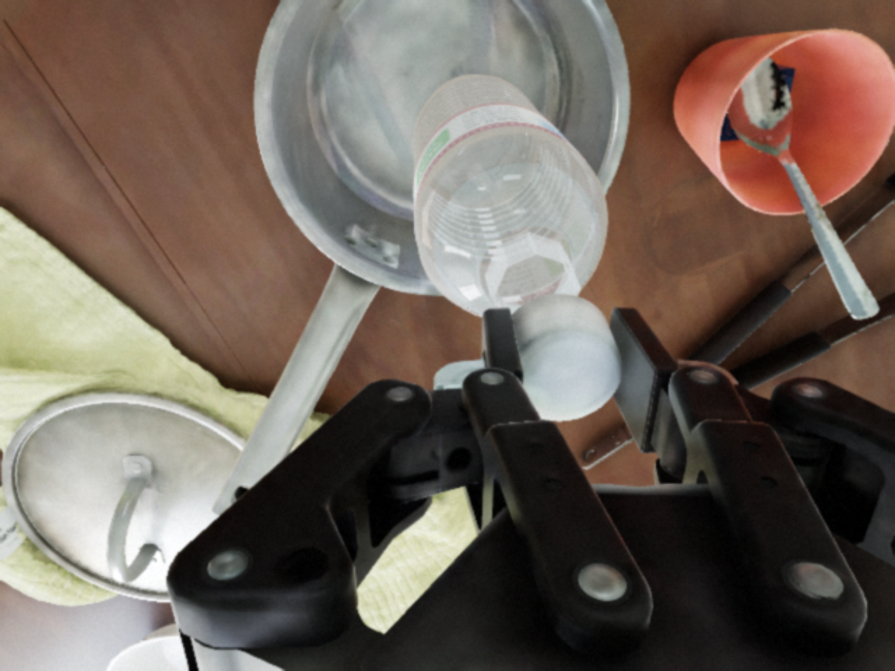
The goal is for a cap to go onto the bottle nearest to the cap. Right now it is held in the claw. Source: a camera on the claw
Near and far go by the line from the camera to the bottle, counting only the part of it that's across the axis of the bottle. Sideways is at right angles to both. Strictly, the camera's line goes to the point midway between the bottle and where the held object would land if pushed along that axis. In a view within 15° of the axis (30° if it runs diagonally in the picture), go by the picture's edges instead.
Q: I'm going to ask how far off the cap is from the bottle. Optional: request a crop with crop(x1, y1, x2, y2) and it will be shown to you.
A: crop(460, 160, 720, 420)
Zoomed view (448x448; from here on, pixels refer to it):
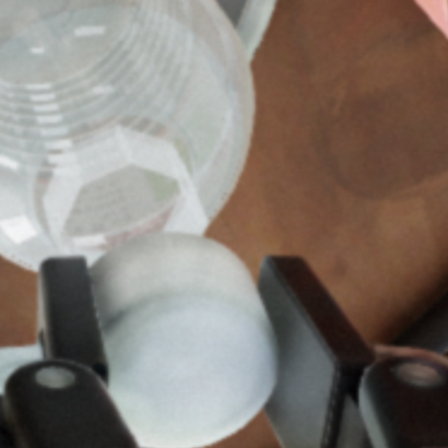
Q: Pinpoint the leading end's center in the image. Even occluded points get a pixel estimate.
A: (162, 314)
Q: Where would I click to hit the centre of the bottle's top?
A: (129, 228)
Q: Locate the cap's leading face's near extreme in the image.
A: (131, 237)
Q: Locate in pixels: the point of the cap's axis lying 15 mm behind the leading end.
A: (178, 369)
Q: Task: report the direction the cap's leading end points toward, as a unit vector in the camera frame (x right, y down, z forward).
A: [-0.01, -0.52, 0.85]
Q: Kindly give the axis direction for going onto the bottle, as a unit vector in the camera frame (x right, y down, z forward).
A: [-0.05, -0.49, 0.87]
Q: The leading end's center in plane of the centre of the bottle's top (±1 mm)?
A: No
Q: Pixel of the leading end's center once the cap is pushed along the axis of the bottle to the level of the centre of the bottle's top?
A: (154, 295)
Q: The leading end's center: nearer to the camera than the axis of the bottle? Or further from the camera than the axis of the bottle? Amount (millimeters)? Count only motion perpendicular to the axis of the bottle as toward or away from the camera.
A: Further, 13.1 mm
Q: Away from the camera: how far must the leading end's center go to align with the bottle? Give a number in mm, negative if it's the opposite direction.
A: -13.1
